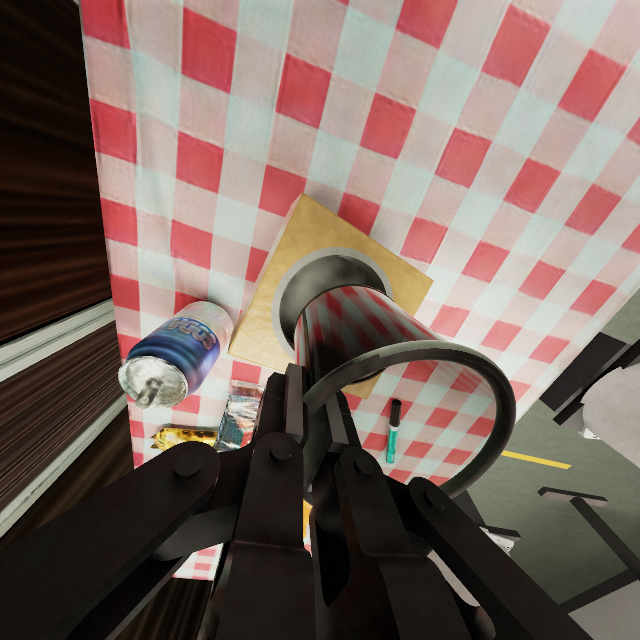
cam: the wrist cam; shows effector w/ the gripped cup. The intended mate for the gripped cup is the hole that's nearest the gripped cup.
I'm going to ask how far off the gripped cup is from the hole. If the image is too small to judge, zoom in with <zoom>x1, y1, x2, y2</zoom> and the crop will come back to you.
<zoom>200, 200, 510, 510</zoom>
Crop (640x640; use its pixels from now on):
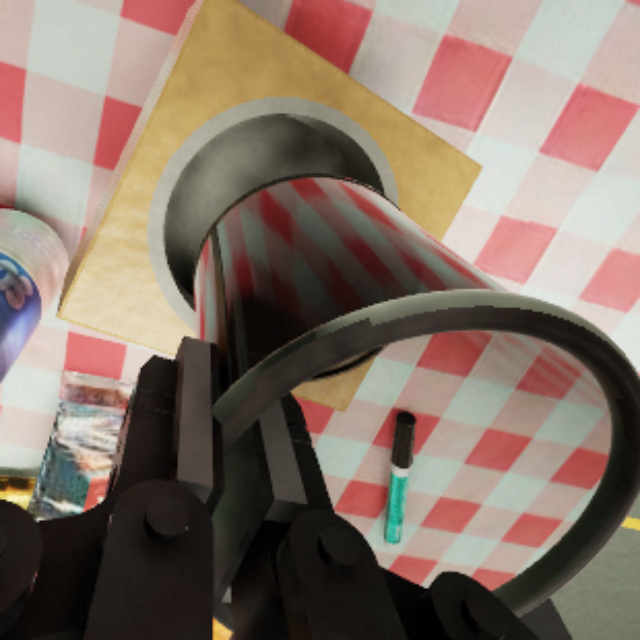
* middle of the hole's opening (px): [282, 234]
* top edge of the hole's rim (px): [285, 110]
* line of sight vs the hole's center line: 25 degrees
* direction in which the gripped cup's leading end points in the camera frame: [-0.10, -0.39, 0.92]
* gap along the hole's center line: 10.9 mm
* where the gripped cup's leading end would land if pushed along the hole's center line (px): [296, 273]
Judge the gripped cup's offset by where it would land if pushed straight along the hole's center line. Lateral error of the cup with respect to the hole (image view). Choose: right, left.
Right
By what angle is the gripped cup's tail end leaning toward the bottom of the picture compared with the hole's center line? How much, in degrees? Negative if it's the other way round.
7
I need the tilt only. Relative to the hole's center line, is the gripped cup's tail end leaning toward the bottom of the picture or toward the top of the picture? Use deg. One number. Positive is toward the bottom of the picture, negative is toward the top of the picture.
7
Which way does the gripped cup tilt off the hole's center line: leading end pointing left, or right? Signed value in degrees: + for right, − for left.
10
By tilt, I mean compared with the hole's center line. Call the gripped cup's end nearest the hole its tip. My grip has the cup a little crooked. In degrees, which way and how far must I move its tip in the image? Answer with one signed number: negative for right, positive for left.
10°
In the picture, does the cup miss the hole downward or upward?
It misses downward in the picture.
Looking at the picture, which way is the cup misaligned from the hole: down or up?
Down
